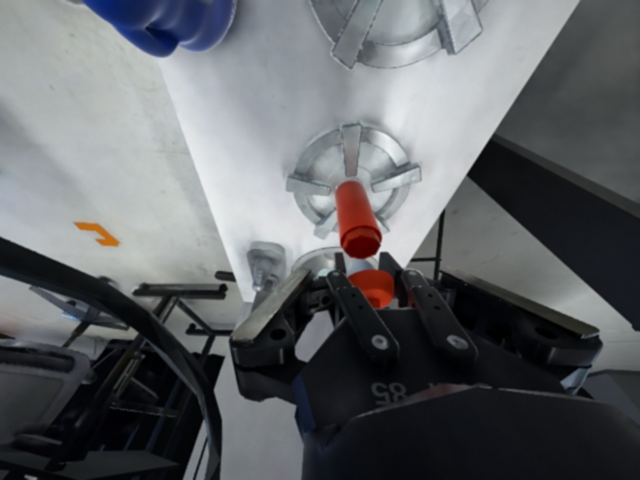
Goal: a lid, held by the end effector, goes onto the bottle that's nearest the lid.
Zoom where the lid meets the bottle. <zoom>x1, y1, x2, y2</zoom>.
<zoom>310, 230, 410, 330</zoom>
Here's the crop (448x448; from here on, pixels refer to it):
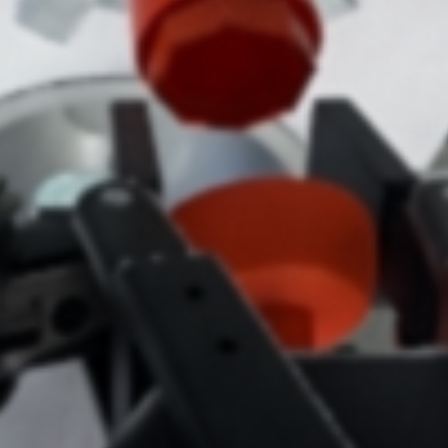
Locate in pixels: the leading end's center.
(257, 243)
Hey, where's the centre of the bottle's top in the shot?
(233, 80)
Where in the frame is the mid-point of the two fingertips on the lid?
(224, 142)
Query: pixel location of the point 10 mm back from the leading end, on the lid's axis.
(268, 300)
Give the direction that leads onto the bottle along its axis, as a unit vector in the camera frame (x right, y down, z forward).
[0.04, -0.70, 0.71]
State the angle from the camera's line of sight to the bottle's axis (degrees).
47°
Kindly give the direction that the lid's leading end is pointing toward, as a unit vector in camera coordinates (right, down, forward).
[0.02, -0.70, 0.72]
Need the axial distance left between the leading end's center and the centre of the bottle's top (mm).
30.5 mm
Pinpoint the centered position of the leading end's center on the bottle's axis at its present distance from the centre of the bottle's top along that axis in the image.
(255, 224)
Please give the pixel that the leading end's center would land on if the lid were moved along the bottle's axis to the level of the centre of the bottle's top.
(235, 100)
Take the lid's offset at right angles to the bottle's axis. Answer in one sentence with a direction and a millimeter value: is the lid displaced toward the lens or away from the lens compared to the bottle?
It is displaced 5.4 mm away from the lens.
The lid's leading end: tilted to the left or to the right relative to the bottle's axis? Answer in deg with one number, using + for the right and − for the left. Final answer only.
-1
